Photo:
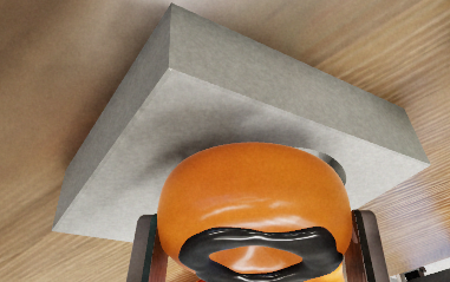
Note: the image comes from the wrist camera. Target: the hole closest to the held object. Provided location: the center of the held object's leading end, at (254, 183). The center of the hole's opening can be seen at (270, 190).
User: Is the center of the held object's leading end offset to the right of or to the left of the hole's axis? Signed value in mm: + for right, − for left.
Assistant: -5.4
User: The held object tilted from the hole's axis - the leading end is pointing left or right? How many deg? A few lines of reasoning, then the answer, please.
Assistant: Leading end at (254, 183)
20 mm back along its center line: (255, 243)
If it were straight, that would be at (261, 242)
The difference has a component of 6.4 px left
At about 3.29 px/mm, that's 6.4 / 3.29 = 1.9 mm
Its tail end leans asin(1.9 / 20) = 5° that way, so its leading end points right
Final answer: 5 deg right
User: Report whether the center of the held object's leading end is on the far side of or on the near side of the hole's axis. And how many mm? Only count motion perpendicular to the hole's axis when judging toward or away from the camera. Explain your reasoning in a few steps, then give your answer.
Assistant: Leading end at (254, 183), hole at (270, 190)
Gap along the axis ≈ 9.4 mm
Pushed straight in, it lands at (251, 159)
Its miss has a component of 33.1 px to the near side
Scale that way ≈ 1.34 px/mm
Offset = 33.1 / 1.34 = 24.7 mm
Final answer: 24.7 mm to the near side
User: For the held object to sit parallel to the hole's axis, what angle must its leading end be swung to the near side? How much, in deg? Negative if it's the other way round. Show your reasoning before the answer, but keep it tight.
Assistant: If it were straight, the held object would be seen about 62° from end-on
It's seen about 63° from end-on
Its tail end leans 63 - 62 = 1° to the far side, so its leading end points to the near side
Final answer: -1
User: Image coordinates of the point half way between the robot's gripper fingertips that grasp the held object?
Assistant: (255, 214)
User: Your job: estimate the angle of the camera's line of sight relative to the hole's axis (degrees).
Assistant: 63
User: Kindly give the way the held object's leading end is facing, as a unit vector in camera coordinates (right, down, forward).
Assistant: [-0.01, -0.75, 0.66]
